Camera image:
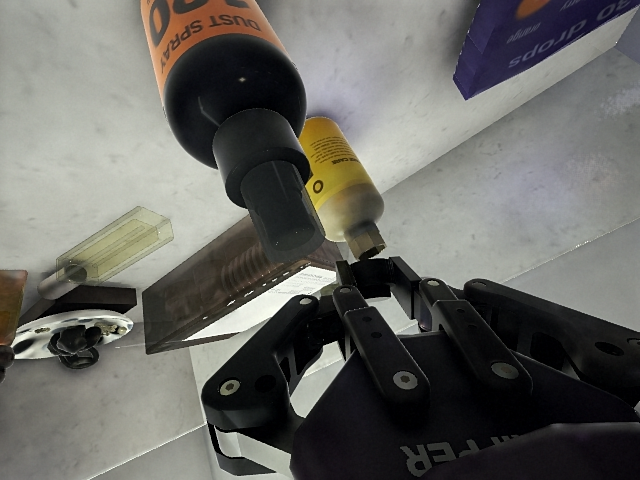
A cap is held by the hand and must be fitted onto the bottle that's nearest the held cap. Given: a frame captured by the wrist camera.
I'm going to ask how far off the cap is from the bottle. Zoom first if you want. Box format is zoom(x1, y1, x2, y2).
zoom(320, 210, 420, 310)
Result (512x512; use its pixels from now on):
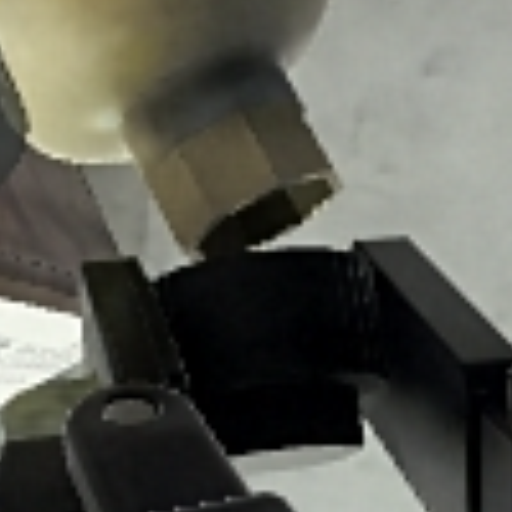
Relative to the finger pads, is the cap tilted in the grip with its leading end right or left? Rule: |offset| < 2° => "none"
none
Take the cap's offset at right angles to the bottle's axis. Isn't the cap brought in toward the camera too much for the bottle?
Yes
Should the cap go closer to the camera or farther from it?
Farther
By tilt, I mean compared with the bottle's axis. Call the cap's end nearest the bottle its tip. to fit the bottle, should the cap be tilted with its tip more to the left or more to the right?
left
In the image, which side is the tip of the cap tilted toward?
Right
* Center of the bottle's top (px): (264, 219)
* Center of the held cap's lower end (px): (249, 282)
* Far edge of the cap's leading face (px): (264, 308)
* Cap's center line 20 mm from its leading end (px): (279, 455)
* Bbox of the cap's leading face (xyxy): [133, 245, 368, 314]
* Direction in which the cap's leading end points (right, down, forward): [-0.10, -0.93, 0.36]
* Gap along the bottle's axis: 8.0 mm
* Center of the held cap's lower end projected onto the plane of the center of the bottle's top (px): (218, 224)
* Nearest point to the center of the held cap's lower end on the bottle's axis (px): (295, 276)
